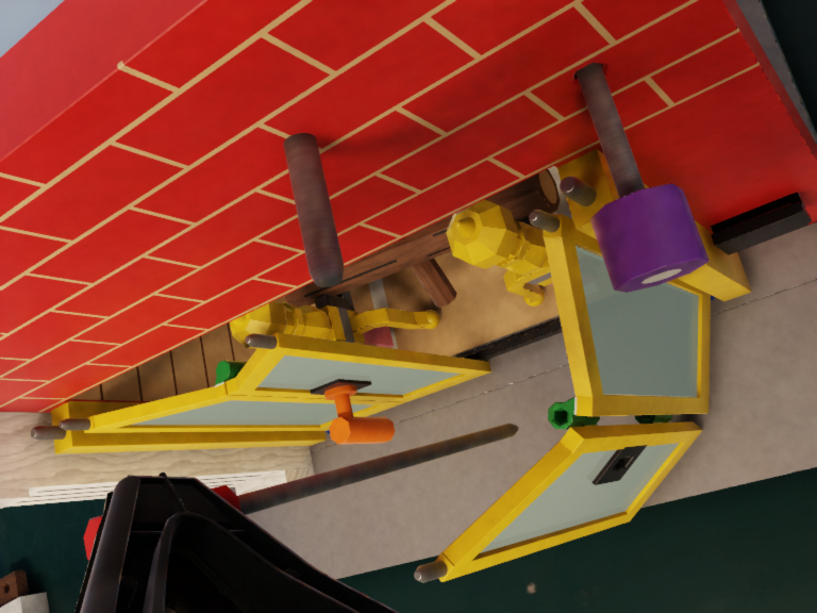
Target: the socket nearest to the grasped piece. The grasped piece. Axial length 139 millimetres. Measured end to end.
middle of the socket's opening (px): [560, 415]
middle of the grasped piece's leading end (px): [516, 428]
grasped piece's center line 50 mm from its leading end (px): [418, 455]
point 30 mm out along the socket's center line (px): [518, 414]
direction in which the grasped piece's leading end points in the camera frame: [0.60, -0.02, 0.80]
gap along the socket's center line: 25.5 mm
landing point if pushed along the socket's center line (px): [552, 427]
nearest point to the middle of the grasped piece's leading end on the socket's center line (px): [524, 415]
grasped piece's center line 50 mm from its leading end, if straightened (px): [425, 429]
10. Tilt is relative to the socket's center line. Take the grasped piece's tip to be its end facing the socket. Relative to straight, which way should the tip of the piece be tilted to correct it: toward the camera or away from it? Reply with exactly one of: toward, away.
away
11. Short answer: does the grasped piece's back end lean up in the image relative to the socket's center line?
no
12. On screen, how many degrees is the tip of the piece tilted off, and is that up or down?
8°, up
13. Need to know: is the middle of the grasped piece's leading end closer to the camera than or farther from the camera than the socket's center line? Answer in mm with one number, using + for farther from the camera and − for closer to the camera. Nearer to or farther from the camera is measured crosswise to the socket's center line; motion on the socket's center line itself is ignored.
2.8
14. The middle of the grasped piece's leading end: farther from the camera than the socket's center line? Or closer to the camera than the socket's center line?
farther
